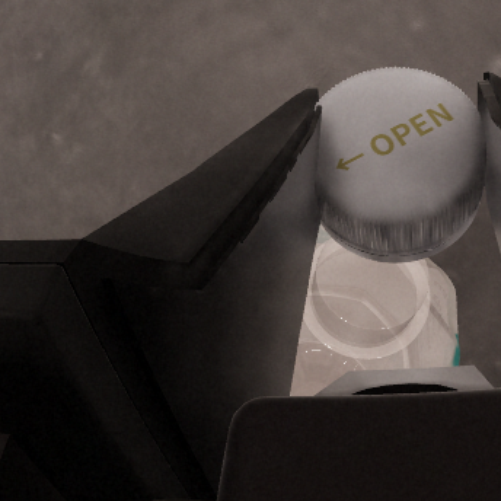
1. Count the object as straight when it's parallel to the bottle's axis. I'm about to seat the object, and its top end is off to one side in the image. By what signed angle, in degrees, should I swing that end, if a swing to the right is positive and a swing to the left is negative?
13°
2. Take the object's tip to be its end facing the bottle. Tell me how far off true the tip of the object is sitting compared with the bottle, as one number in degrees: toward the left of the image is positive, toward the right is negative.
-13°
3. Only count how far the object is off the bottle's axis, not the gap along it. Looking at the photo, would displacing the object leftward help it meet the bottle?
No
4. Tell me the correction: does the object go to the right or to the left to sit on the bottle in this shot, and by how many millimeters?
To the right, 2.4 millimeters
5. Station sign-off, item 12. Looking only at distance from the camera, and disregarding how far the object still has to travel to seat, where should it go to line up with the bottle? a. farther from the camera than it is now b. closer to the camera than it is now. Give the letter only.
b
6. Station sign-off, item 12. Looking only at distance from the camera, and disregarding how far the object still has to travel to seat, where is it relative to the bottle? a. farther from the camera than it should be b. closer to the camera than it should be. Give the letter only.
a
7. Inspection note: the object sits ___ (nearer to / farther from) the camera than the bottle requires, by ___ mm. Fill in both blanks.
Farther from, 5.1 mm
